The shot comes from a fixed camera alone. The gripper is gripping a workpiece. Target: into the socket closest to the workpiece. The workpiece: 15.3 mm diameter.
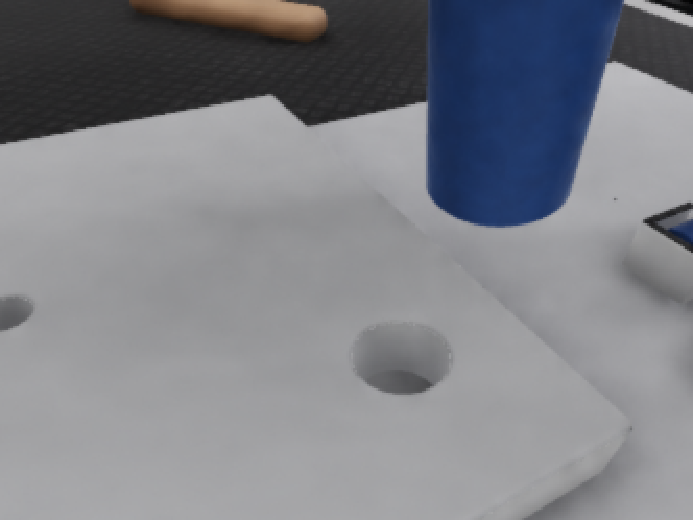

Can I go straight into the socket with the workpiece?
Not yet. Swing the workpiece's back end 4.3° to the right and 5.5° further from the camera, pivoting on its lower end. Move the workpiece 9.5 mm to the left and 6.8 mm further from the camera. Then slide it straight in.
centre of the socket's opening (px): x=401, y=353
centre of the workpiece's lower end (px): x=496, y=185
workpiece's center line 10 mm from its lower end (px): x=511, y=85
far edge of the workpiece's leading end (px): x=498, y=147
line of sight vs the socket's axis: 44.2°
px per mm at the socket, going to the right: 5.7
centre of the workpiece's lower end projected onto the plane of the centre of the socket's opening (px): x=452, y=390
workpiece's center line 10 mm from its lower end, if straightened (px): x=519, y=81
